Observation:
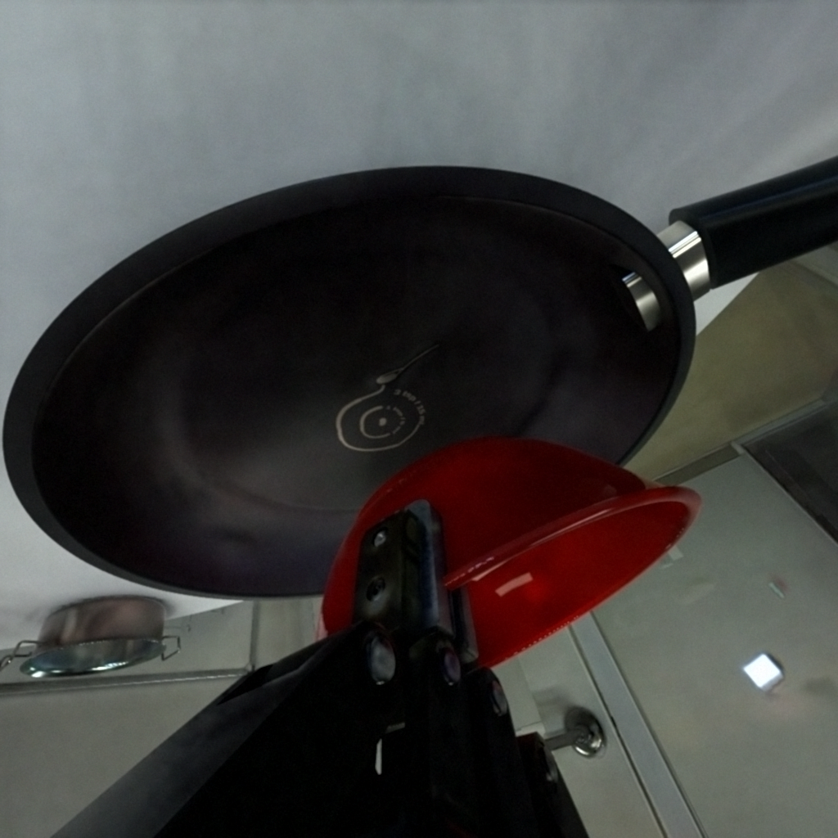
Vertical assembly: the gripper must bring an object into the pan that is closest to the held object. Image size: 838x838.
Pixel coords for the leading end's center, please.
(449, 507)
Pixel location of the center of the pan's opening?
(408, 492)
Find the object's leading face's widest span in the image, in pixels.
203
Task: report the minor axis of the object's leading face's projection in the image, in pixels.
94
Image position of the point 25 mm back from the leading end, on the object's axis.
(474, 554)
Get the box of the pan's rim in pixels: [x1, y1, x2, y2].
[35, 201, 679, 597]
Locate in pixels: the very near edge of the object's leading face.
(436, 450)
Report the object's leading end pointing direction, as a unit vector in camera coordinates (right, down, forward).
[-0.38, -0.67, 0.64]
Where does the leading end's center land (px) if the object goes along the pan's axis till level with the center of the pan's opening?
(435, 466)
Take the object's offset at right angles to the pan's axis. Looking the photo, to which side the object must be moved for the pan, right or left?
Left
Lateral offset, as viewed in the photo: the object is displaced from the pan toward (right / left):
Right
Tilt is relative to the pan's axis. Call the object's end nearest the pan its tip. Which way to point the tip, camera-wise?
Toward the camera.
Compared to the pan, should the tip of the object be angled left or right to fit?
Right.
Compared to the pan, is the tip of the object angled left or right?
Left.
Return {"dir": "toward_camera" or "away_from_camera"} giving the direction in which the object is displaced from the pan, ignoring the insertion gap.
{"dir": "toward_camera"}
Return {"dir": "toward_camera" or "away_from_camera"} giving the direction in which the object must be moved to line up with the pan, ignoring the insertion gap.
{"dir": "away_from_camera"}
